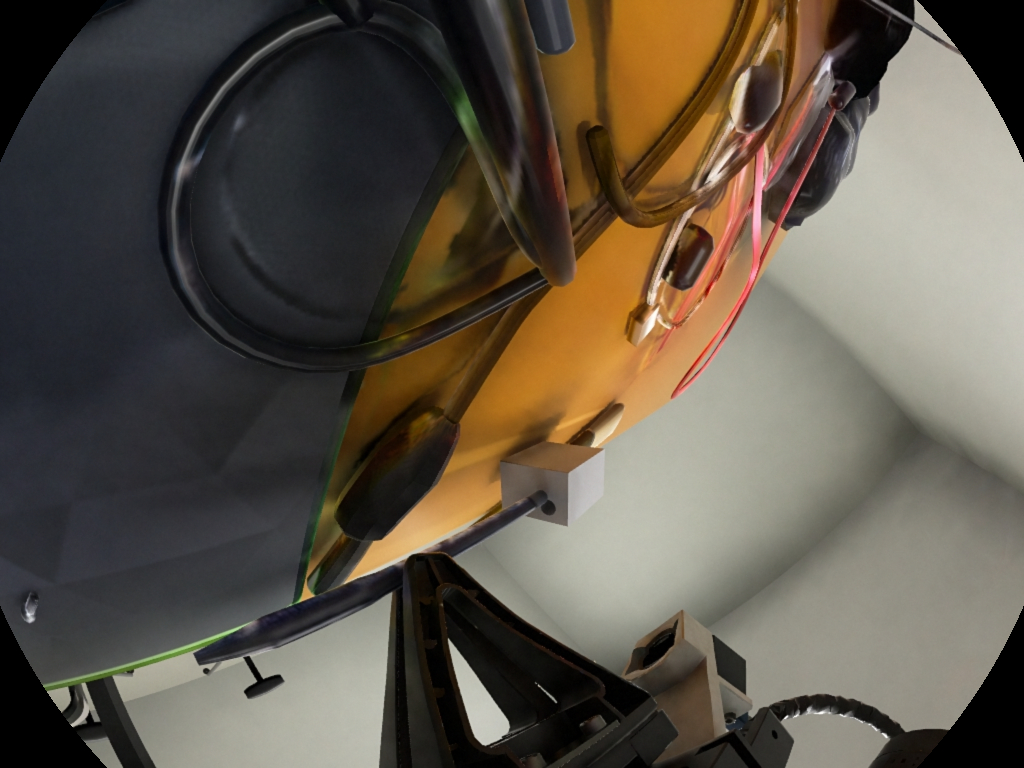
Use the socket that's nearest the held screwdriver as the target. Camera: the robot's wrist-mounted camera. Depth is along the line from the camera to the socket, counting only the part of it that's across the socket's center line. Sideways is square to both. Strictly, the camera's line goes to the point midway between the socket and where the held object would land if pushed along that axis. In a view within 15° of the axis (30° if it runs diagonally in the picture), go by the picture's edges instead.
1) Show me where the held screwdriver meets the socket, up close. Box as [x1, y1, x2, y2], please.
[500, 440, 600, 540]
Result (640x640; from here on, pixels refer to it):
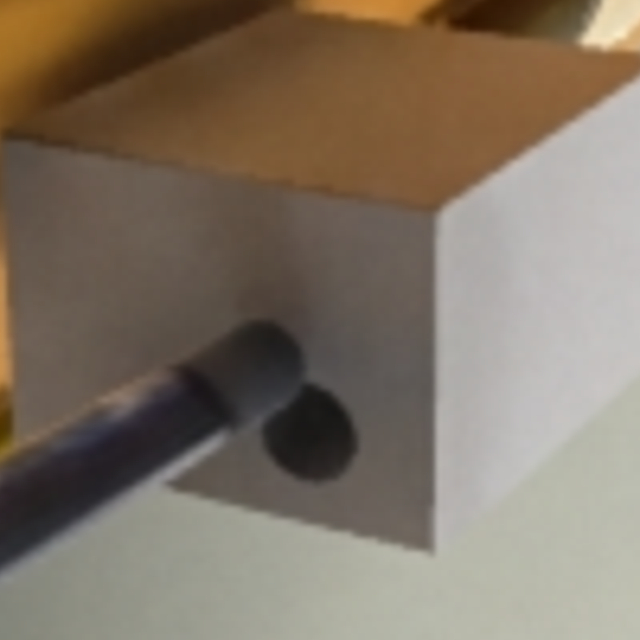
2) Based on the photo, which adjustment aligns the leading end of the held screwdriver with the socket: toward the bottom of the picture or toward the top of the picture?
down
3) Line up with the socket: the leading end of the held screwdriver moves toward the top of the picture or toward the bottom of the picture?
down
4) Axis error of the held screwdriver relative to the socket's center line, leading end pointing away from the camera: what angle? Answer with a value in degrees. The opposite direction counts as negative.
7
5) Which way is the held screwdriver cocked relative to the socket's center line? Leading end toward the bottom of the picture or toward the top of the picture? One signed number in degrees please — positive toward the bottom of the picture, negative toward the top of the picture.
1
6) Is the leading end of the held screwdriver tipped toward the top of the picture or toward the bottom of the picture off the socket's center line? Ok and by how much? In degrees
down, 1°
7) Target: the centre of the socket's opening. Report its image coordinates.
(306, 432)
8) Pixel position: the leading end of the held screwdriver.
(262, 364)
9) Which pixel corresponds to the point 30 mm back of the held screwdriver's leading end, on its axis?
(54, 486)
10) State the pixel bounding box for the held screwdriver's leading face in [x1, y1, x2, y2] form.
[220, 319, 305, 409]
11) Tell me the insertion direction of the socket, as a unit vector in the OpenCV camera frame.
[0.58, -0.11, 0.81]
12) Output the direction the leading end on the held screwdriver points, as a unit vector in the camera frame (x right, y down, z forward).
[0.51, -0.02, 0.86]
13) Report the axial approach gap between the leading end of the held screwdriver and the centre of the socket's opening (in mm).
2.3 mm
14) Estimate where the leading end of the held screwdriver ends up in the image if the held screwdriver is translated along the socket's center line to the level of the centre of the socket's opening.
(277, 354)
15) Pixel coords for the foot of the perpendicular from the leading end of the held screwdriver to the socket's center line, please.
(291, 443)
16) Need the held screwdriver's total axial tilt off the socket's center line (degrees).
7°
